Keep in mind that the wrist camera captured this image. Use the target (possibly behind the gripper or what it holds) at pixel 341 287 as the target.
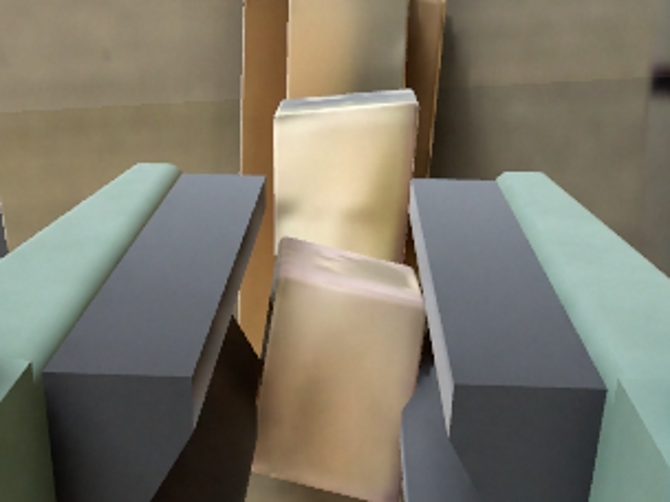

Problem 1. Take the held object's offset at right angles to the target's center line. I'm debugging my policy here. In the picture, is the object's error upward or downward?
Upward
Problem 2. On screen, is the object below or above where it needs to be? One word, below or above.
above
